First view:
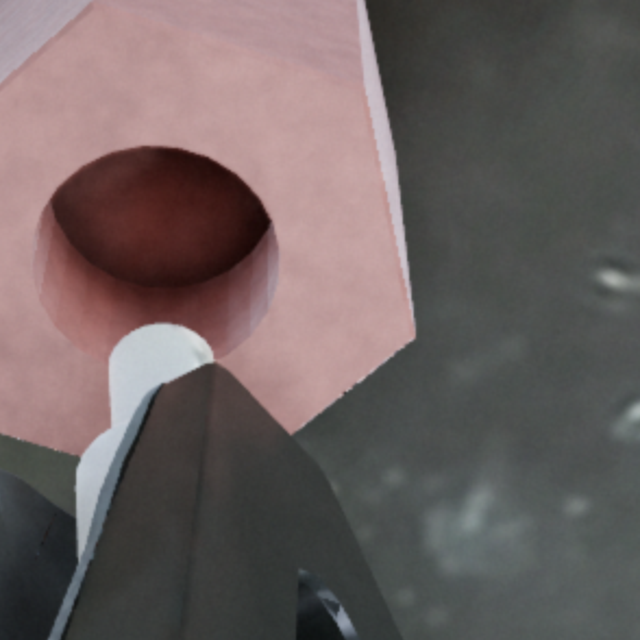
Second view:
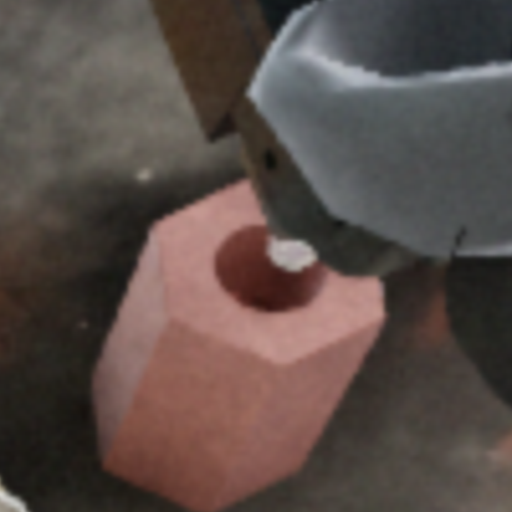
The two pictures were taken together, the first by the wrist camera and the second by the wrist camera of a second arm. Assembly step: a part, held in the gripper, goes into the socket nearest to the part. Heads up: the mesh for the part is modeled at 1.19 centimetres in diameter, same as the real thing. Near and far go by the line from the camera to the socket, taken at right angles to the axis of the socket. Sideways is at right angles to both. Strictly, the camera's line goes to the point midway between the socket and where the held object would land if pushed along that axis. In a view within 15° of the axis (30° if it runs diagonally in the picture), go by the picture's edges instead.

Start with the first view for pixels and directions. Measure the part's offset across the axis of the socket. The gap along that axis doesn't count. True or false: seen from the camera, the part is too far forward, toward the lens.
False
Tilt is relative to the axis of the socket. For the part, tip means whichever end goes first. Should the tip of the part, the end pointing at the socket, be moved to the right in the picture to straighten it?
Yes
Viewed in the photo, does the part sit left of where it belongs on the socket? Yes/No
No
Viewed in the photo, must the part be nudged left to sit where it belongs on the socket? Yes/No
Yes
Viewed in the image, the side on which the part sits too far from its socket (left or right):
Right
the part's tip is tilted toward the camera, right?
yes
